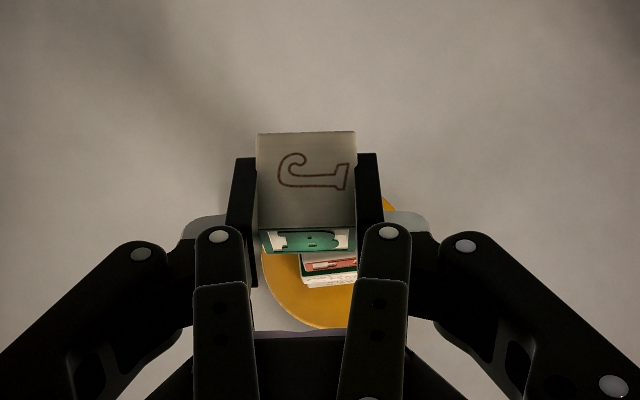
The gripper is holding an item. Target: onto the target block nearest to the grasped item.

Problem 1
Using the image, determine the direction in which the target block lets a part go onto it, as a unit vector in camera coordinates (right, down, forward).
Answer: [0.01, 0.20, 0.98]
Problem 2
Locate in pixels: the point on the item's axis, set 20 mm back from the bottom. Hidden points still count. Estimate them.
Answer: [307, 189]
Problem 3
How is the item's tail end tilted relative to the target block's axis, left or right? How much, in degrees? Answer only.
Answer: left, 1 deg
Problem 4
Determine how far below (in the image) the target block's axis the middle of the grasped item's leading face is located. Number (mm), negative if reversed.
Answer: -0.3
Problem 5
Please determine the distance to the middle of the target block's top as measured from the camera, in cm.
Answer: 23.4 cm
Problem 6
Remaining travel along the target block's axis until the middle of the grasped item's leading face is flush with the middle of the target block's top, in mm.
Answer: Unclear from nearly end-on: roughly 0 to 16 mm. A look from the side would help.
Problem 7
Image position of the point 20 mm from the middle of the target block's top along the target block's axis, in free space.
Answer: [341, 204]
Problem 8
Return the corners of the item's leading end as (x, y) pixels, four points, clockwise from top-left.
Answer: [265, 169], [353, 166], [357, 252], [264, 255]
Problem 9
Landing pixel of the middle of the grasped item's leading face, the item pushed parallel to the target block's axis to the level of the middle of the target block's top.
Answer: [310, 214]
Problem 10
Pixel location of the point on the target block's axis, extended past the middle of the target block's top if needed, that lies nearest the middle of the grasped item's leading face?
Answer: [341, 210]
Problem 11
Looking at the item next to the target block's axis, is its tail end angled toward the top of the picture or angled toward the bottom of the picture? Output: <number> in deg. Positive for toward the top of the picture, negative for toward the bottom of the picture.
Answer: 8
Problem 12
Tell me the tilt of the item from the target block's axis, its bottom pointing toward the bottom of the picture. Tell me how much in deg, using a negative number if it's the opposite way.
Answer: 8
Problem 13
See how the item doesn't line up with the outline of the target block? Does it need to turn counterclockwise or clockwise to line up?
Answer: counterclockwise
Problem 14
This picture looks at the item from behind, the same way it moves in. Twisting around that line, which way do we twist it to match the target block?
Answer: Counterclockwise.
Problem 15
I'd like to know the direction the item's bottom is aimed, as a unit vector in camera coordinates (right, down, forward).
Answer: [0.02, 0.33, 0.94]
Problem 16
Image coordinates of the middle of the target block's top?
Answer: [340, 215]
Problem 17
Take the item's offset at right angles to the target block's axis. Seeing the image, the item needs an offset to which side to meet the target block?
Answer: The right
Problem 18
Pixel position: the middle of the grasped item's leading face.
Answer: [310, 210]
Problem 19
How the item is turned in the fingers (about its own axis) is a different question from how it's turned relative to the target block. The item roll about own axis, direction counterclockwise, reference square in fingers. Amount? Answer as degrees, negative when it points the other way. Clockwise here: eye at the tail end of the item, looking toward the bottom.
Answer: 0
